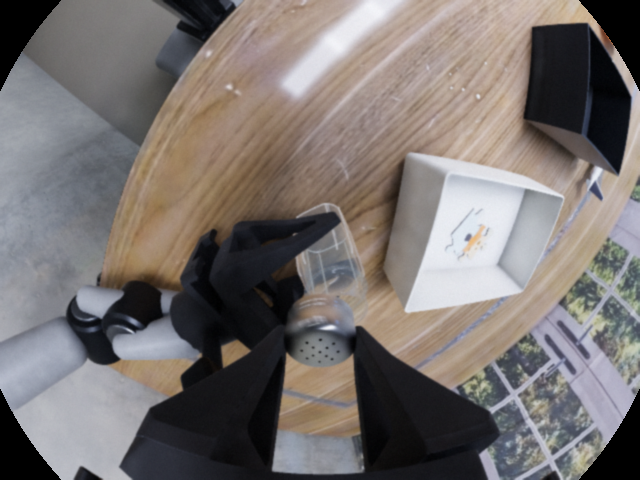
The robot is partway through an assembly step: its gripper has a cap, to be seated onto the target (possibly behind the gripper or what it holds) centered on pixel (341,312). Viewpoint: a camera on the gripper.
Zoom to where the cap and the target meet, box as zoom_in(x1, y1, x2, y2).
zoom_in(240, 240, 390, 390)
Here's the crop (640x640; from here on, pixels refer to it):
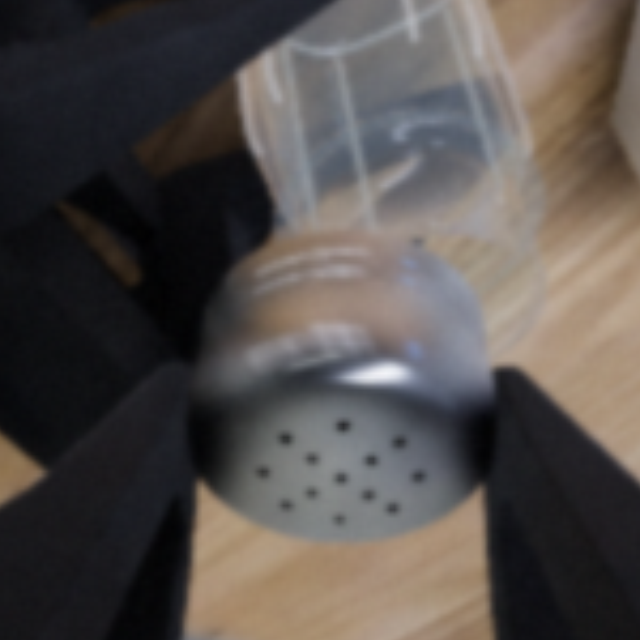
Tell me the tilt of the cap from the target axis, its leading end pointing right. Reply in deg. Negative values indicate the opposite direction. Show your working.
Leading end at [344, 339]
20 mm back along its center line: [341, 469]
If it were straight, that would be at [363, 477]
The difference has a component of 19.4 px left
At about 9.59 px/mm, that's 19.4 / 9.59 = 2.0 mm
Its rear end leans asin(2.0 / 20) = 6° that way, so its leading end points right
=> 6
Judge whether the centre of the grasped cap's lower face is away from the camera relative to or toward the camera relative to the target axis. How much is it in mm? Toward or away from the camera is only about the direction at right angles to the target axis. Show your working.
Leading end at [344, 339], target at [431, 307]
Gap along the axis ≈ 5.6 mm
Pushed straight on, it lands at [339, 304]
Its miss has a component of 19.4 px toward the camera
Scale that way ≈ 5.37 px/mm
Offset = 19.4 / 5.37 = 3.6 mm
=> toward, 3.6 mm
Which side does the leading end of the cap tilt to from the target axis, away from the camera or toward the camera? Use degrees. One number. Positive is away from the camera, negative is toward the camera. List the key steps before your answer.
If it were straight, the cap would be seen about 49° from end-on
It's seen about 44° from end-on
Its rear end leans 49 - 44 = 5° toward the camera, so its leading end points away from the camera
=> 5
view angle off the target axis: 48°
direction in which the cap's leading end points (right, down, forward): [0.01, -0.43, 0.90]
